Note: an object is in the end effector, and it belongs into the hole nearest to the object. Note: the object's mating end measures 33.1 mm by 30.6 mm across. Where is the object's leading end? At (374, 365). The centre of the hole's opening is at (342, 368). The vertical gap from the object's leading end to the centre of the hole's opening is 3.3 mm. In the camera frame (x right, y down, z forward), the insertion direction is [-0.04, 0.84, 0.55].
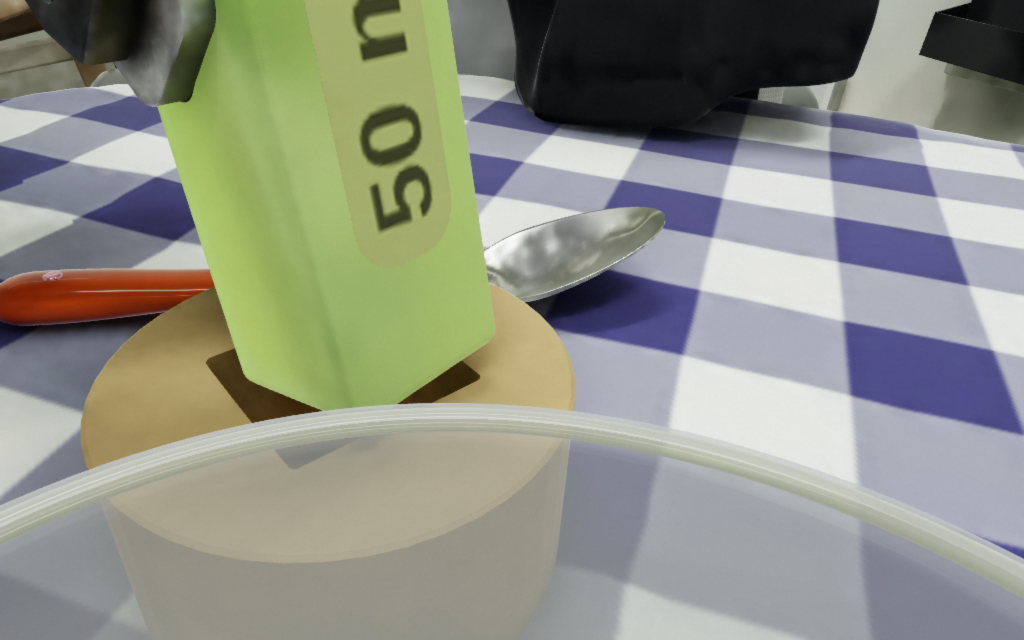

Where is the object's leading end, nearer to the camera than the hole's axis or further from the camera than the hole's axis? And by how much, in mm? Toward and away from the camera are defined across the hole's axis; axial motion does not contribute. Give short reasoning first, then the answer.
Bottom at (374, 365), hole at (342, 368)
Gap along the axis ≈ 3.3 mm
Pushed straight in, it lands at (376, 380)
Its miss has a component of 15.6 px nearer to the camera
Scale that way ≈ 3.43 px/mm
Offset = 15.6 / 3.43 = 4.5 mm
Answer: nearer, 4.5 mm
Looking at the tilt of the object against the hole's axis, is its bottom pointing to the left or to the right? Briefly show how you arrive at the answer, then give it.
Bottom at (374, 365)
50 mm back along its center line: (306, 61)
If it were straight, that would be at (353, 67)
The difference has a component of 47.2 px to the left
At about 7.42 px/mm, that's 47.2 / 7.42 = 6.4 mm
Its rear end leans asin(6.4 / 50) = 7° that way, so its bottom points to the right
Answer: right
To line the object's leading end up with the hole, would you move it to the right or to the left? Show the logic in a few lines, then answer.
Bottom at (374, 365), hole at (342, 368)
Gap along the axis ≈ 3.3 mm
Pushed straight in, it lands at (376, 380)
Its miss has a component of 32.3 px to the right
Scale that way ≈ 5.8 px/mm
Offset = 32.3 / 5.8 = 5.6 mm
Answer: left
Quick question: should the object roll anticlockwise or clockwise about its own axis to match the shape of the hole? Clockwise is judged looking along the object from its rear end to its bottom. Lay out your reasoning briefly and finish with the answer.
Across its bottom, its midline runs from (302, 409) to (436, 327)
Matched to the hole, that would run from (293, 403) to (446, 331)
So it's rolled about 11° anticlockwise
Answer: clockwise
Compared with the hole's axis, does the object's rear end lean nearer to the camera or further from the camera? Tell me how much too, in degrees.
further, 9°
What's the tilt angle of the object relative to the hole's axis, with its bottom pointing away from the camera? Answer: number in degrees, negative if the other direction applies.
-9
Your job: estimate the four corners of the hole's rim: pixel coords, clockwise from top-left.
(198, 360), (378, 294), (486, 376), (292, 471)
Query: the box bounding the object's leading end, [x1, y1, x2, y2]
[249, 312, 496, 436]
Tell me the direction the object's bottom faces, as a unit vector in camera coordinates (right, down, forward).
[0.11, 0.89, 0.44]
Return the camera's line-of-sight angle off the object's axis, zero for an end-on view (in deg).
62°
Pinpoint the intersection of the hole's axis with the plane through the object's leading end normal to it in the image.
(341, 352)
